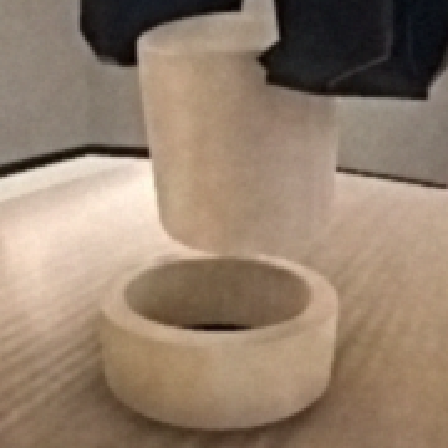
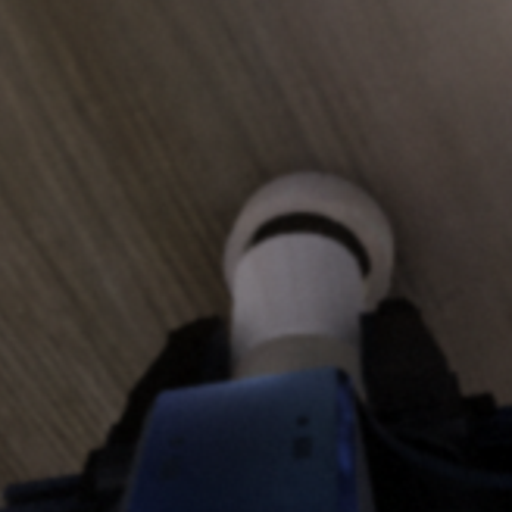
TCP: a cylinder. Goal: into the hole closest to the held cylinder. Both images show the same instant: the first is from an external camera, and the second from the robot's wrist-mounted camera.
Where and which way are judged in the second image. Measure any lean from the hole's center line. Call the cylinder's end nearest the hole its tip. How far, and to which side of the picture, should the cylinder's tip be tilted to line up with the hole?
13.4° to the right

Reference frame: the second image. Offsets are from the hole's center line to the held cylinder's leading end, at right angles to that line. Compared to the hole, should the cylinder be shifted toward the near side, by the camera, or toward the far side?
Toward the far side, 5.0 mm.

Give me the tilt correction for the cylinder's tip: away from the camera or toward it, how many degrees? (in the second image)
Away from the camera, 11.1°

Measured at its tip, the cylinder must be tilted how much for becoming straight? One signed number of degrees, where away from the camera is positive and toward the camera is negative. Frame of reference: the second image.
+11.1°

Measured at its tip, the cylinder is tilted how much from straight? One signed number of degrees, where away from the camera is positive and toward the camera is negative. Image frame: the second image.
-11.1°
